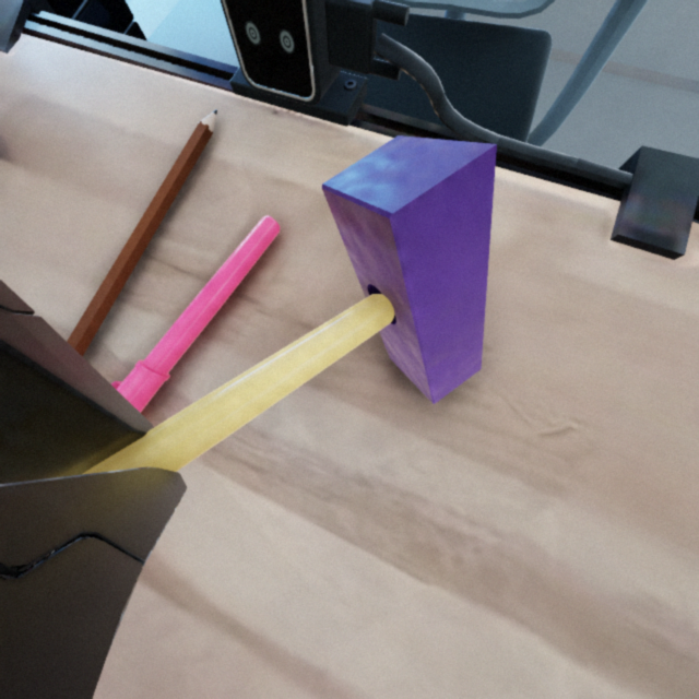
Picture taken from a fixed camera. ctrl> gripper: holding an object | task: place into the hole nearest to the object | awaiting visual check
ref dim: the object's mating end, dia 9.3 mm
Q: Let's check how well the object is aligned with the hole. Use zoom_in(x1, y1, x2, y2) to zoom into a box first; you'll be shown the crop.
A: zoom_in(300, 260, 470, 430)
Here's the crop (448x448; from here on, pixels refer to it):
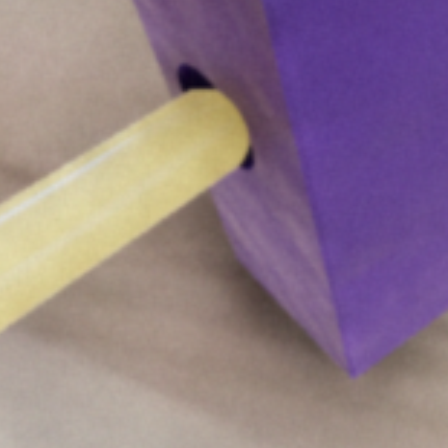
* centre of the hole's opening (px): (214, 117)
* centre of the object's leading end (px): (223, 122)
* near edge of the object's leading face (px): (242, 110)
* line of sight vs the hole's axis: 74 degrees
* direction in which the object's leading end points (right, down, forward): [0.79, -0.54, 0.29]
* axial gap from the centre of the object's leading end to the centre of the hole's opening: 1.4 mm
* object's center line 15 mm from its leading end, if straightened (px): (101, 207)
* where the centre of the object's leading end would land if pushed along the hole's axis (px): (234, 115)
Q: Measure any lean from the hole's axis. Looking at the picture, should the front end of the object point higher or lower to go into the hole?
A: higher
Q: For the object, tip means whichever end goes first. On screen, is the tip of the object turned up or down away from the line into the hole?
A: down
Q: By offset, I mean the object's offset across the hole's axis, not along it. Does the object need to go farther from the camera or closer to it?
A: Farther from the camera, by 6.5 mm.
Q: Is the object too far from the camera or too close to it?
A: Too close to the camera, by 6.5 mm.
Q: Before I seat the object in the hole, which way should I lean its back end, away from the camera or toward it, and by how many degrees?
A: Away from the camera, by 12 degrees.
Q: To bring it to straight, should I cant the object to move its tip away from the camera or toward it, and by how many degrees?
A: Tip toward the camera, 12°
